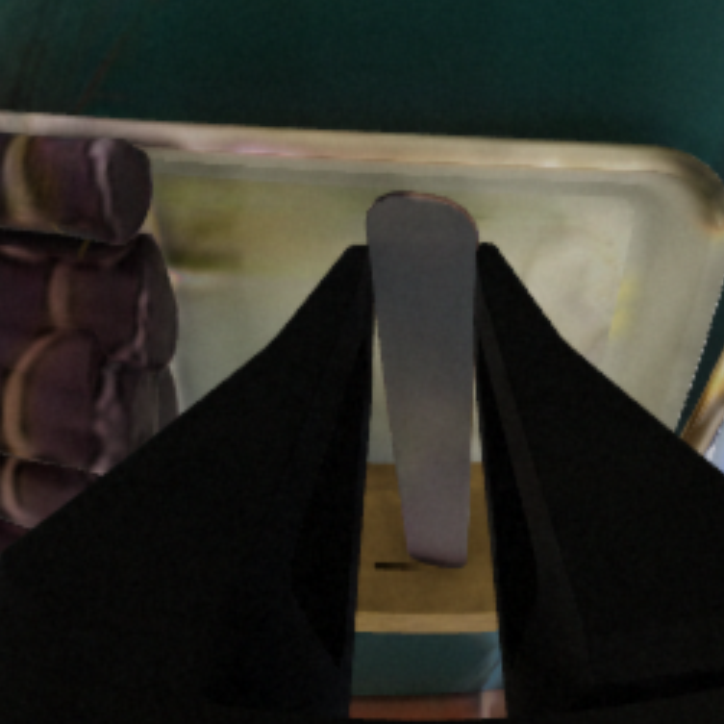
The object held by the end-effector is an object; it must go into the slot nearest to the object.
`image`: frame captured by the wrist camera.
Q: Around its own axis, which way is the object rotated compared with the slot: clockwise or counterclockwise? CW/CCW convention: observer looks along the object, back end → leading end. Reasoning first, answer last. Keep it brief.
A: Across its leading end, its midline runs from [418, 561] to [456, 568]
Matched to the slot, that would run from [418, 565] to [457, 564]
So it's rolled about 12° clockwise
=> clockwise

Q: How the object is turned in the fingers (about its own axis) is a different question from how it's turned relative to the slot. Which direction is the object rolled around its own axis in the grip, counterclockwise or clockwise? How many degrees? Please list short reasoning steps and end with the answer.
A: Across its leading end, its midline runs from [418, 561] to [456, 568]
Square in the fingers, that would run from [418, 565] to [457, 564]
So it's rolled about 13° clockwise
=> 13 degrees clockwise

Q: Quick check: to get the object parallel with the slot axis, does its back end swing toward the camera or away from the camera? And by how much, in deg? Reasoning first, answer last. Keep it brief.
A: If it were straight, the object would be seen about 17° from end-on
It's seen about 20° from end-on
Its back end leans 20 - 17 = 3° away from the camera, so its leading end points toward the camera
=> 3 degrees toward

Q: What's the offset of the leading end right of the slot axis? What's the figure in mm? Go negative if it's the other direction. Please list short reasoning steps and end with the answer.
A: Leading end at [437, 565], slot at [405, 566]
Gap along the axis ≈ 1.2 mm
Pushed straight in, it lands at [437, 566]
Its miss has a component of 32.3 px right
Scale that way ≈ 3.3 px/mm
Offset = 32.3 / 3.3 = 9.8 mm
=> 9.8
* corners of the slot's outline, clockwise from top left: [374, 562], [436, 562], [436, 570], [374, 569]
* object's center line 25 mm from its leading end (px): [436, 535]
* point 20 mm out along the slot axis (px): [401, 547]
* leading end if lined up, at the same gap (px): [405, 565]
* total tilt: 4 degrees
